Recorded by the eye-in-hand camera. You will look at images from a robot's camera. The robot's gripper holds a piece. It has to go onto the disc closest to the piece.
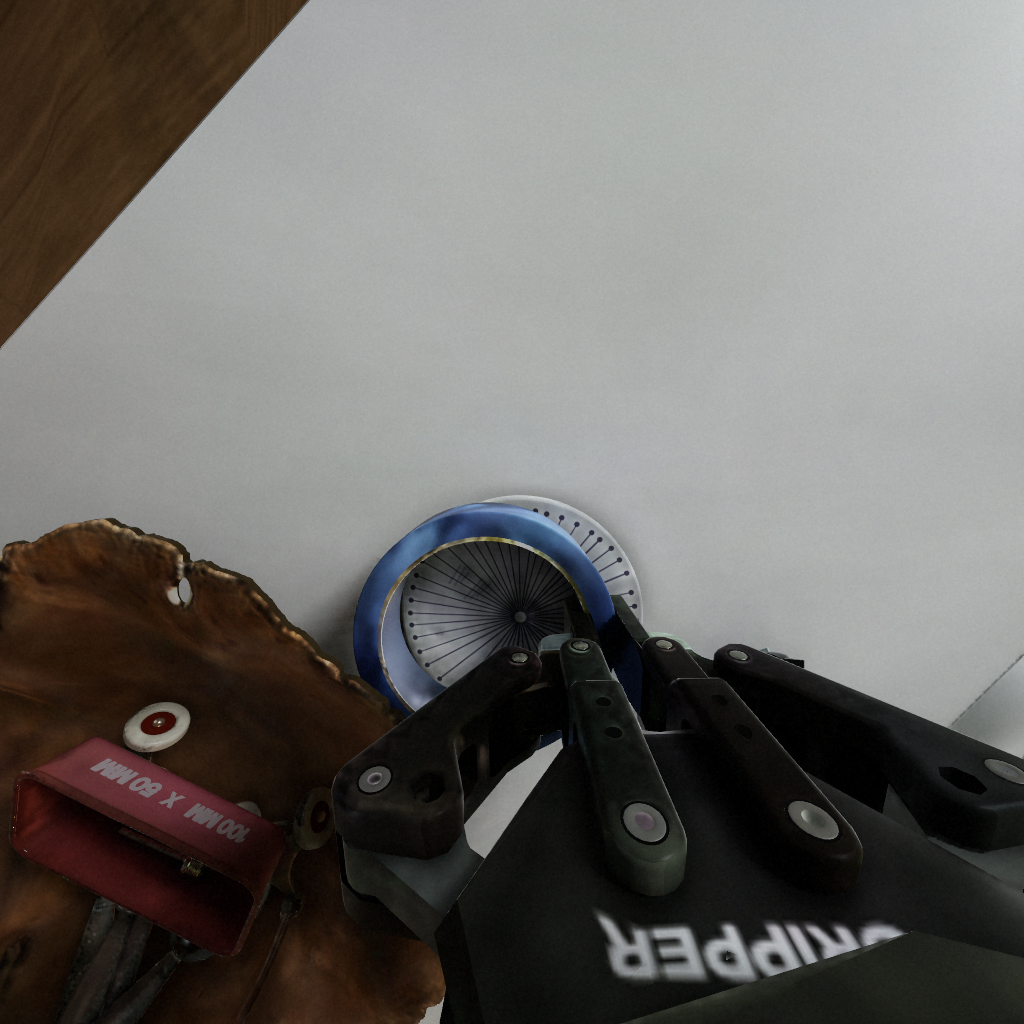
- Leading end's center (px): [488, 615]
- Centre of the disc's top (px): [519, 617]
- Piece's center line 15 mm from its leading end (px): [486, 631]
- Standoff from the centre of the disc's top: 4.7 mm
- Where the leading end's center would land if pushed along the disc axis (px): [489, 610]
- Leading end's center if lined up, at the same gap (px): [519, 622]
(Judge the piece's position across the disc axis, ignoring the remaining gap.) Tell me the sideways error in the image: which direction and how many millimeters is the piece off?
Left, 13.0 mm
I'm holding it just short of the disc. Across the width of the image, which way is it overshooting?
To the left.
